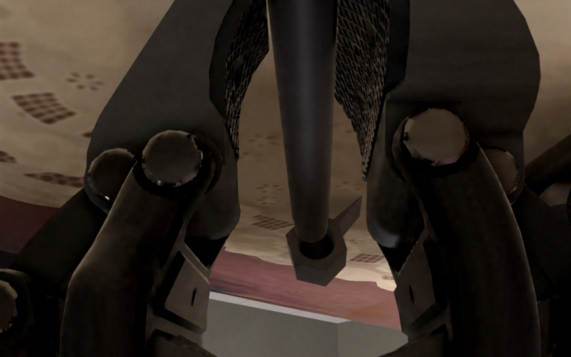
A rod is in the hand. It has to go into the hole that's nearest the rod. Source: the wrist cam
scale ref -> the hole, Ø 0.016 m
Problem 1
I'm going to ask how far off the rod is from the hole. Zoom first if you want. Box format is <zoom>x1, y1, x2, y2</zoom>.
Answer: <zoom>260, 170, 410, 320</zoom>
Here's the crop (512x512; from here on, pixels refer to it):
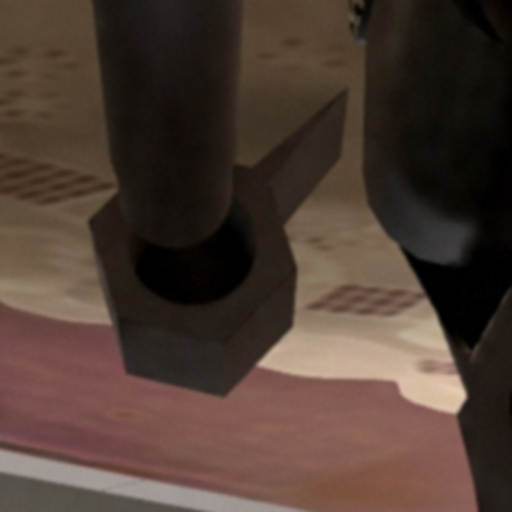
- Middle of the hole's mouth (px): (192, 242)
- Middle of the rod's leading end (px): (175, 195)
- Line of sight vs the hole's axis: 18°
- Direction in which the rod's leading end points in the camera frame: [0.05, 0.38, 0.92]
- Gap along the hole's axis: 25.6 mm
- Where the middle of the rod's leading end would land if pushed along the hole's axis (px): (180, 263)
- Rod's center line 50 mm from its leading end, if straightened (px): (161, 20)
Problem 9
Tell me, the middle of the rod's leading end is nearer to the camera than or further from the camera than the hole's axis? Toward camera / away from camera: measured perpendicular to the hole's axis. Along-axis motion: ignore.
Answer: Nearer
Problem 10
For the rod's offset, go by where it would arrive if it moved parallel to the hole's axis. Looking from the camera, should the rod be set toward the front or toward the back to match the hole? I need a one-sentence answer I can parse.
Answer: It should be set toward the back.
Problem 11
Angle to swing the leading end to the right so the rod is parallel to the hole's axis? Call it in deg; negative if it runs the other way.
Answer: 1
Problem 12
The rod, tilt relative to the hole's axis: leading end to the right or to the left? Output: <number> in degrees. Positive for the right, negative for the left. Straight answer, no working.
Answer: -1
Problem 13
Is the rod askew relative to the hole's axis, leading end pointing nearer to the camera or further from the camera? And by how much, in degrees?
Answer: Further, 1°
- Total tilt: 1°
